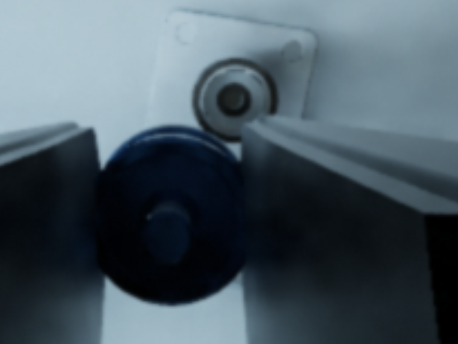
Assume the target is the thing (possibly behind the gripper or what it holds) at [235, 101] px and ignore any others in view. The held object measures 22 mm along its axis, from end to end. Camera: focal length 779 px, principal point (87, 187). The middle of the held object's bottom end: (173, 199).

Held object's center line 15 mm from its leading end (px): (169, 223)
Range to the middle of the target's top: 7.8 cm
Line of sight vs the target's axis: 4 deg
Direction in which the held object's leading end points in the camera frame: [0.13, -0.10, 0.99]
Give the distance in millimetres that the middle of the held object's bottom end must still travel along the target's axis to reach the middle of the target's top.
Can't tell exactly when looking along the axis: about 0 to 10 mm. A side view would help.
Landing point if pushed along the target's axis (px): (175, 186)
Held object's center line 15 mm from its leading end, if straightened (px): (167, 234)
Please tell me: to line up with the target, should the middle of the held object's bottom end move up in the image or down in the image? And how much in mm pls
8.6 mm up
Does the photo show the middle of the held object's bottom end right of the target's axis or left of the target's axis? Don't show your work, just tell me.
Left
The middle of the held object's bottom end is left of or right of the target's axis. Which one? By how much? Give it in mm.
5.7 mm left
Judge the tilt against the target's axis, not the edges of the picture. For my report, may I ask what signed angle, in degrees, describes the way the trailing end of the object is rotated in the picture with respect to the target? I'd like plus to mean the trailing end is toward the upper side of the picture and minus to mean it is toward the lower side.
+3°
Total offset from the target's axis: 10.3 mm
